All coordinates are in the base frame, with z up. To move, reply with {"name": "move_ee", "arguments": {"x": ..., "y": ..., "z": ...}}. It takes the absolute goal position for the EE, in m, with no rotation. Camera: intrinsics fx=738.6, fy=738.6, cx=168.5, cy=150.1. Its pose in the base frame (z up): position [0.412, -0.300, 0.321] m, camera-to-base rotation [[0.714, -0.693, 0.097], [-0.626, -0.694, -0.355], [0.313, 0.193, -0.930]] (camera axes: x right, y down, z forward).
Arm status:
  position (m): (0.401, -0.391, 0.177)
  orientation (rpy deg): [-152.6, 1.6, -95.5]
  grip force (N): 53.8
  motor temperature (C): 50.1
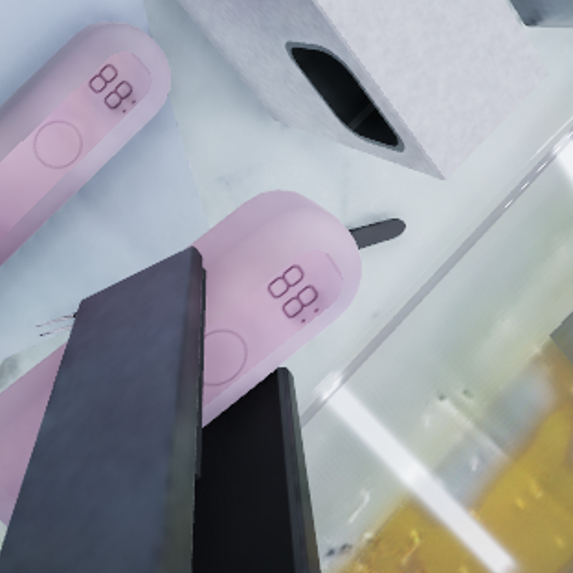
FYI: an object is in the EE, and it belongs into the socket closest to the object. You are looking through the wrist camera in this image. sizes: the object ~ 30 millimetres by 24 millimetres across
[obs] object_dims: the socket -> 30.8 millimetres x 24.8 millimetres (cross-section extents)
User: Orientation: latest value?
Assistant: [-152.6, 1.6, -95.5]
